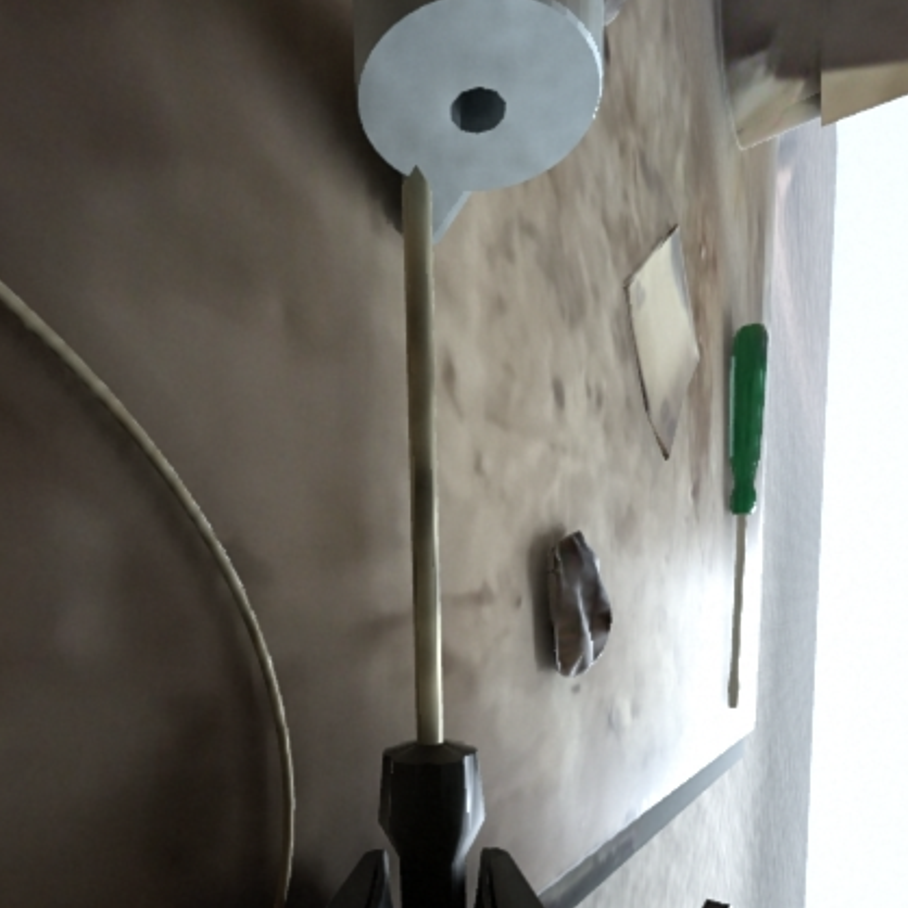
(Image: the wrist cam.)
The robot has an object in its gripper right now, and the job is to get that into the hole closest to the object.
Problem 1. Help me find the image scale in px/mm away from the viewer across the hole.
6.3
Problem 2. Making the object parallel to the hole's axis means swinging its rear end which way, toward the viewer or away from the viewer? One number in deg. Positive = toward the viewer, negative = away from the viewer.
1
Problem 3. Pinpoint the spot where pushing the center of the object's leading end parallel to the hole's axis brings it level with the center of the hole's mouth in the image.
(415,123)
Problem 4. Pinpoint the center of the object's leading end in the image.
(416,164)
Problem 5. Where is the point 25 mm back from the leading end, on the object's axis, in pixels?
(420,361)
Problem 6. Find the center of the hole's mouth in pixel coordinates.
(477,111)
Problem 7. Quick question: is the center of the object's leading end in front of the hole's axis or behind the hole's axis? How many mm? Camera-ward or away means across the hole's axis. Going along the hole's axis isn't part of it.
1.7 mm behind
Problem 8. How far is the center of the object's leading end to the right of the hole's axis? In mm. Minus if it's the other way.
-8.2
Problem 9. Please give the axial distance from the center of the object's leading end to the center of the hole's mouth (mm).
5.1
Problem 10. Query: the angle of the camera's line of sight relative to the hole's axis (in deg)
53
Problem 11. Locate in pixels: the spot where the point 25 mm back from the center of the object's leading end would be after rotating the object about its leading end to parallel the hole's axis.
(420,359)
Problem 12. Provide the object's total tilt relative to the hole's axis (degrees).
1
